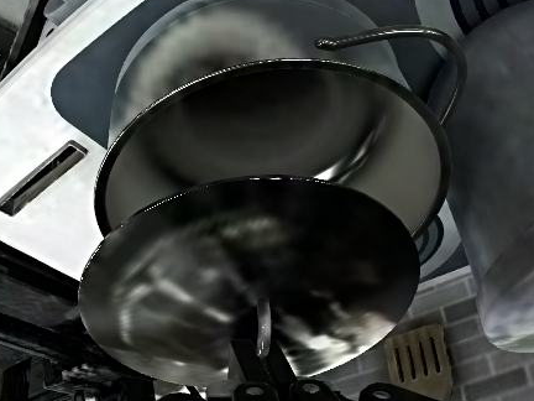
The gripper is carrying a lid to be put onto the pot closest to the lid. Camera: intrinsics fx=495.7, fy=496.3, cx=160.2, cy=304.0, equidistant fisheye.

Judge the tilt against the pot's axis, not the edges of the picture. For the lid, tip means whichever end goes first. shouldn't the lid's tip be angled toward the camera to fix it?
yes
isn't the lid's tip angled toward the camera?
no
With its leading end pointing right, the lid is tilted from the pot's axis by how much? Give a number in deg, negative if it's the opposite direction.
-1.3
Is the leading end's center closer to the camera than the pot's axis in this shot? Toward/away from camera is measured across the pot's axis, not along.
No
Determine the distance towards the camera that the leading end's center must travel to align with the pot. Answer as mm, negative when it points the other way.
22.4
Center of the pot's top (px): (278, 213)
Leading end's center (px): (252, 308)
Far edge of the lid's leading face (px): (266, 383)
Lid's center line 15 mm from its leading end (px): (257, 345)
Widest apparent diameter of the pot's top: 360 px
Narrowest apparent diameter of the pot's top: 239 px
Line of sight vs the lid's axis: 55.5 deg
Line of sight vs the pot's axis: 52.1 deg
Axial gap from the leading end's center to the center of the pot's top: 22.0 mm
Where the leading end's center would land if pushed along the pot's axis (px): (246, 256)
